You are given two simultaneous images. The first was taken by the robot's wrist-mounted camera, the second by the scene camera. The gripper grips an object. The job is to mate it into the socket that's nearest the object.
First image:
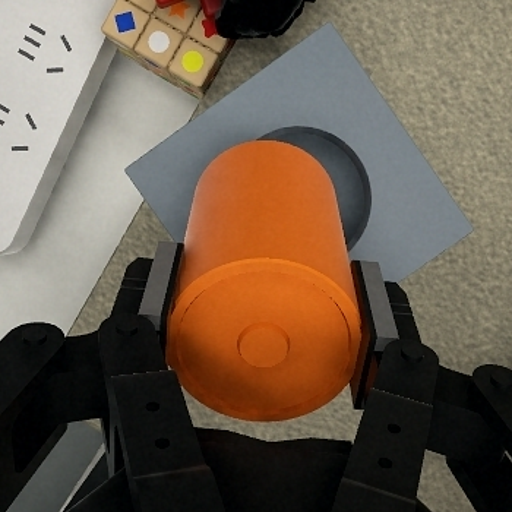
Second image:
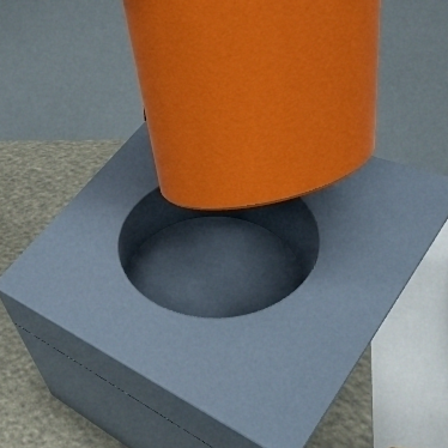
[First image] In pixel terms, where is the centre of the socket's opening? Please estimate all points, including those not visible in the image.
[298, 199]

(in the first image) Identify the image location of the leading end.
[264, 207]

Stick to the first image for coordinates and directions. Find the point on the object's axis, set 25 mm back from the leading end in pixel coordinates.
[264, 241]

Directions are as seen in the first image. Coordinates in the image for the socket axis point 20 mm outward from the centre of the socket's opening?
[300, 198]

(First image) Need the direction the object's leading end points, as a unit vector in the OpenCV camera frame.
[0.02, -0.49, 0.87]

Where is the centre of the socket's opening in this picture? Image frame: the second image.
[213, 237]

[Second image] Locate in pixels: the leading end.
[258, 167]

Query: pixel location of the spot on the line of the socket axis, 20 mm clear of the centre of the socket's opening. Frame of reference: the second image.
[218, 182]

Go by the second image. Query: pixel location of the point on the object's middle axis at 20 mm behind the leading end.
[251, 82]

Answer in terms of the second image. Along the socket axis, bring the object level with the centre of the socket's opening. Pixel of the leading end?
[250, 215]

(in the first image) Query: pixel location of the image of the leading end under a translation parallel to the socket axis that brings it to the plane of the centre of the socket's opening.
[265, 208]

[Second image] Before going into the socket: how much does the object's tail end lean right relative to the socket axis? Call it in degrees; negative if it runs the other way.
-13

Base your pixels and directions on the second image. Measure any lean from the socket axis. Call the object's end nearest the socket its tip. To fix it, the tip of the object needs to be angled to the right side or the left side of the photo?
It needs to be angled to the left side.

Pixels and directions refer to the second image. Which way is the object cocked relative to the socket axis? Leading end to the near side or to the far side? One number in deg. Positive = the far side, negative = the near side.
-22

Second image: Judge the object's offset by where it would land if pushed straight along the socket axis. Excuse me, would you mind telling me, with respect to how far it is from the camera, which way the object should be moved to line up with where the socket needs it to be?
Nearer the camera

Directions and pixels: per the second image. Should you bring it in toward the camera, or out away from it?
In toward the camera
